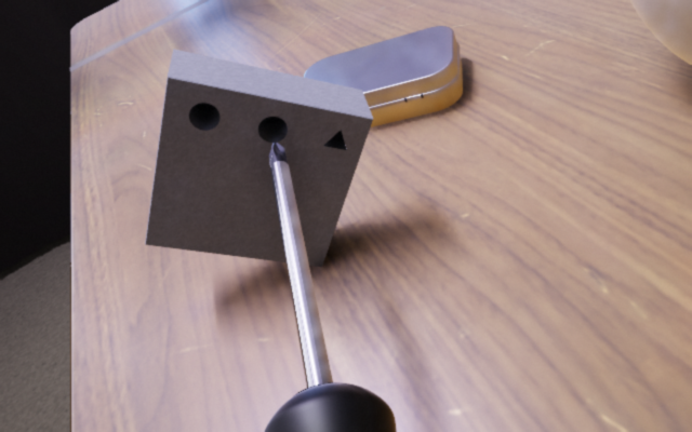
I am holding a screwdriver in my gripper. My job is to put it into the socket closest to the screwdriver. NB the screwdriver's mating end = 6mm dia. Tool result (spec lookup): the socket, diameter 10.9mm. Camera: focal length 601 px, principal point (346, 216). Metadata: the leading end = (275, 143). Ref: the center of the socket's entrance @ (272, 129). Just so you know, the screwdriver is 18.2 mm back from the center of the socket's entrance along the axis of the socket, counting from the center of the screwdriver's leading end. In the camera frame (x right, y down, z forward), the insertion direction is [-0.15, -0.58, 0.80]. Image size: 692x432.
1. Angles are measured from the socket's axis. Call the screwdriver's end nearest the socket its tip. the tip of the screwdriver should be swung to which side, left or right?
right
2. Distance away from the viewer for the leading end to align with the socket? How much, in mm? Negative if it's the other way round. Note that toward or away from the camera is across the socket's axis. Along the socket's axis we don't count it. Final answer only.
4
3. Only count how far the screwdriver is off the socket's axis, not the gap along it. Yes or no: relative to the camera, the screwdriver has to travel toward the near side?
No
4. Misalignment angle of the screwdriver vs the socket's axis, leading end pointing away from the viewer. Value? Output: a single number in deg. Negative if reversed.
-5.8
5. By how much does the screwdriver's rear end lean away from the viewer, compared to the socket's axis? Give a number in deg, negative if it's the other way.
5.8
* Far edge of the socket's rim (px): (274, 142)
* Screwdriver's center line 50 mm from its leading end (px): (293, 244)
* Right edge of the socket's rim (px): (287, 128)
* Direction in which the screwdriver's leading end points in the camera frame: [-0.19, -0.66, 0.73]
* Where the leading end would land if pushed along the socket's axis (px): (272, 119)
